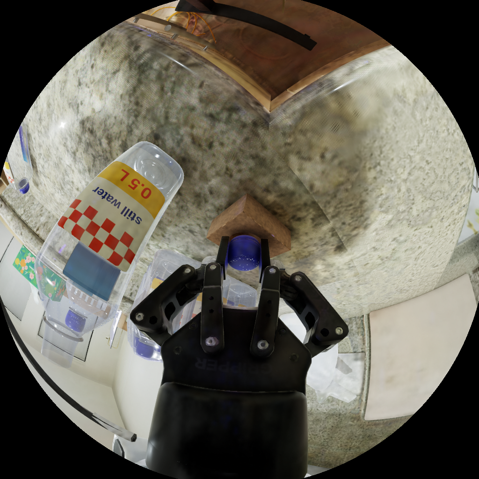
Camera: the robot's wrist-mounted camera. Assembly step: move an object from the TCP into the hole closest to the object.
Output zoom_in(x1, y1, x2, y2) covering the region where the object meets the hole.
zoom_in(190, 190, 290, 290)
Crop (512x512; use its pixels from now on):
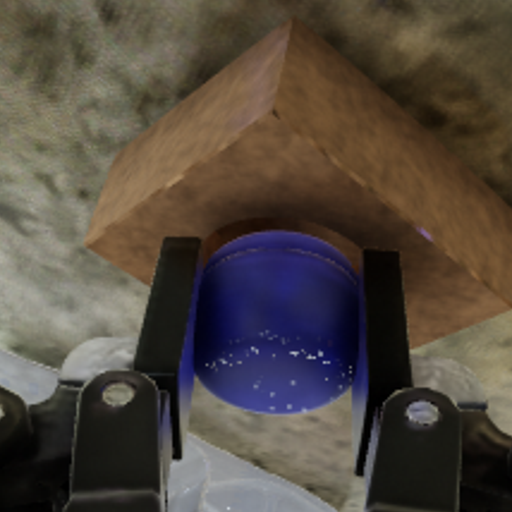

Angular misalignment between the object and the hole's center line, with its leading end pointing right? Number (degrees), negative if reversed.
-5

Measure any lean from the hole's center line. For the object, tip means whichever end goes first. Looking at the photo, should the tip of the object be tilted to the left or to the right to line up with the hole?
To the right.

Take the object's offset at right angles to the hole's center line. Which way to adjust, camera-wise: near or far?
Far.

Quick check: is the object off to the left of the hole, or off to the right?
It's off to the left.

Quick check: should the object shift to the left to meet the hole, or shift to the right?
It should shift to the right.
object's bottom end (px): x=280, y=276
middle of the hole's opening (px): x=286, y=277
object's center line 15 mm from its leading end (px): x=275, y=343
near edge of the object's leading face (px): x=288, y=227
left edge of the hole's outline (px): x=195, y=261
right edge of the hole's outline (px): x=377, y=294
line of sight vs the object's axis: 53°
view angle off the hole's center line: 54°
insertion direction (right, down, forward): [0.16, -0.78, 0.60]
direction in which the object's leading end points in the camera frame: [0.07, -0.78, 0.62]

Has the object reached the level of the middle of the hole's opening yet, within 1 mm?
no
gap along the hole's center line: 5 mm
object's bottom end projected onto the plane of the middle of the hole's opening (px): x=284, y=256
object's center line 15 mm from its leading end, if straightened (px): x=268, y=343
